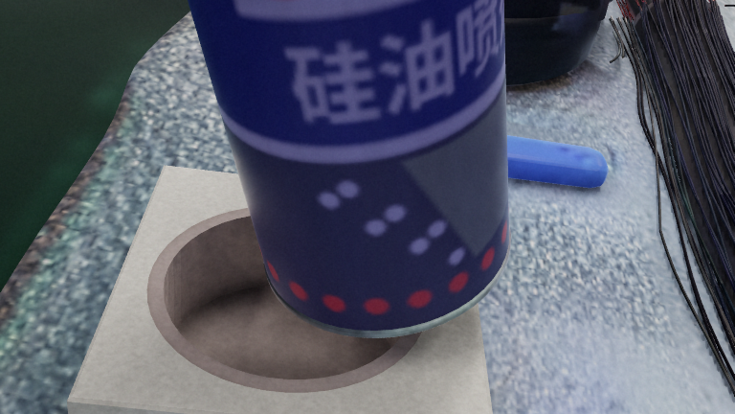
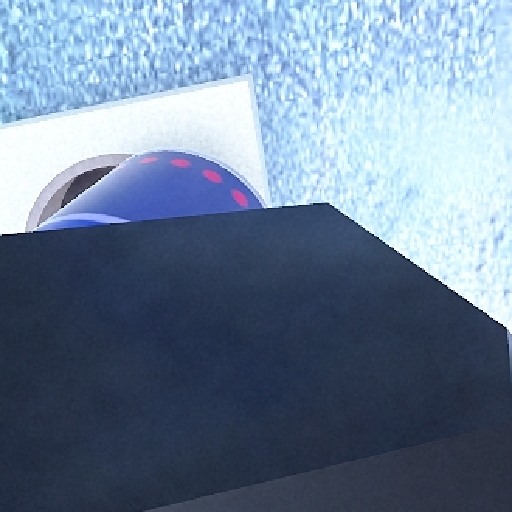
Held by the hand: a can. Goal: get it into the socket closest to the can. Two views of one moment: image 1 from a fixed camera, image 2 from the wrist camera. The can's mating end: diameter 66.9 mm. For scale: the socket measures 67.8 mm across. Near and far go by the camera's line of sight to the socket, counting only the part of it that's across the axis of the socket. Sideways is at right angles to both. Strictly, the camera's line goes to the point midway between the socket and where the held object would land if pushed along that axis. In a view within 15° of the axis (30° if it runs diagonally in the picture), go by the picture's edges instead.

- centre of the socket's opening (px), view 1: [290, 286]
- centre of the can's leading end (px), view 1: [386, 244]
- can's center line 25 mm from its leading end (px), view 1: [375, 173]
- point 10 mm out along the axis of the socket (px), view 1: [293, 258]
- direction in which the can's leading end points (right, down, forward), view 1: [0.13, 0.75, 0.65]
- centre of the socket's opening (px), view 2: [122, 257]
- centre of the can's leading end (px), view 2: [181, 244]
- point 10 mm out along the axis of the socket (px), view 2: [116, 266]
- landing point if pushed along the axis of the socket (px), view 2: [186, 232]
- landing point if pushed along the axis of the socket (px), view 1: [379, 282]
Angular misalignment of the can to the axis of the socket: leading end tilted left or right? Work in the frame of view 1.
right
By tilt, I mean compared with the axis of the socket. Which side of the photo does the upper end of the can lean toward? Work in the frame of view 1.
The left.
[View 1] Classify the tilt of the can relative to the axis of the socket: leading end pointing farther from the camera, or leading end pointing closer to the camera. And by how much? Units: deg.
7 deg farther
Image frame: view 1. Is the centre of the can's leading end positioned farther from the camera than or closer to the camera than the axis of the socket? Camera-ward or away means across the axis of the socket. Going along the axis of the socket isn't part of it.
farther
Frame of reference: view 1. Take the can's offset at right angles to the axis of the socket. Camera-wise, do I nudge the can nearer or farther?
nearer
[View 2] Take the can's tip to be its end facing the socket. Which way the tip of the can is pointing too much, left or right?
It points too much to the right.
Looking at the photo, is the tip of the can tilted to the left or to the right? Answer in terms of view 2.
To the right.
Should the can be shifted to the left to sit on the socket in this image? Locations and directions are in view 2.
Yes
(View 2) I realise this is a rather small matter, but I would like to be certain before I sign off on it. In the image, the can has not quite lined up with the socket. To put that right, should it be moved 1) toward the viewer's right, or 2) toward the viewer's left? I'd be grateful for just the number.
2
